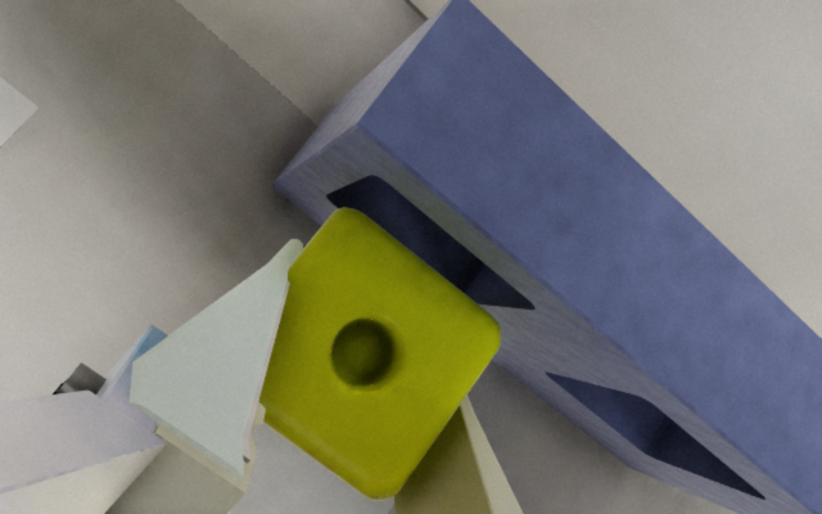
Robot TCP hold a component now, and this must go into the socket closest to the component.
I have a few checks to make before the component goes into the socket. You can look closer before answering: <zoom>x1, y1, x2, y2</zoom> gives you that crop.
<zoom>190, 50, 610, 470</zoom>
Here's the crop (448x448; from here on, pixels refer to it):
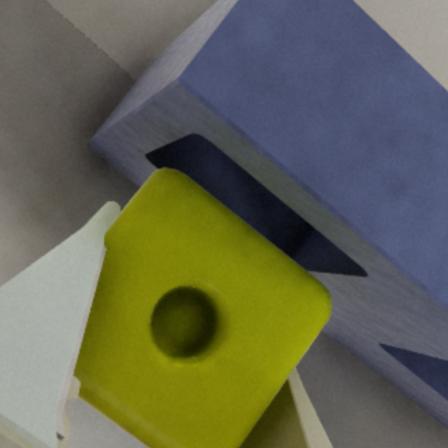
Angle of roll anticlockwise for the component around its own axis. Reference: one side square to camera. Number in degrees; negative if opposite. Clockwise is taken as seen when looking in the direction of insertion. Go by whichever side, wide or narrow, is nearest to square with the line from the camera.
-8
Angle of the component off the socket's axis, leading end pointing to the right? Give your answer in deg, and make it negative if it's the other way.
2
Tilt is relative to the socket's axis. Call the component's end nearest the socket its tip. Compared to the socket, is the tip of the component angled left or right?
Right.
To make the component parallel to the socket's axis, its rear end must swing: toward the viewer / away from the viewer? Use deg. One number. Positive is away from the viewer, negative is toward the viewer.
-1
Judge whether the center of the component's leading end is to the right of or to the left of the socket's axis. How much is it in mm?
1 mm right
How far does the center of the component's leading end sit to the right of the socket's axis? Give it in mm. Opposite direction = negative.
1
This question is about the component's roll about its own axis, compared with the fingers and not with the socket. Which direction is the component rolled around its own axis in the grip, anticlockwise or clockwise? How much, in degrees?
8° anticlockwise
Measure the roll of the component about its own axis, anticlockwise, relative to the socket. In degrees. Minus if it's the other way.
8
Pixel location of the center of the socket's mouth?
(247, 211)
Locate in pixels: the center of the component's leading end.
(234, 235)
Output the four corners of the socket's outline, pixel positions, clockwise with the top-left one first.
(141, 155), (197, 130), (374, 278), (282, 268)
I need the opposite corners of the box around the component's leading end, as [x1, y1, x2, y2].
[144, 156, 346, 298]
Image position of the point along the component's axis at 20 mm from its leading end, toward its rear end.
(162, 330)
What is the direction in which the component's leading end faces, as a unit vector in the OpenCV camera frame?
[0.59, -0.78, 0.19]
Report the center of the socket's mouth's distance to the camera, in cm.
12.9 cm
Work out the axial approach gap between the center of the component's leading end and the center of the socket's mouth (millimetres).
5
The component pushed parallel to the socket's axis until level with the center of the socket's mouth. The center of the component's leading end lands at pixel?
(249, 213)
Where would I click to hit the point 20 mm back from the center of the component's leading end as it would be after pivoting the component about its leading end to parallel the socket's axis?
(165, 332)
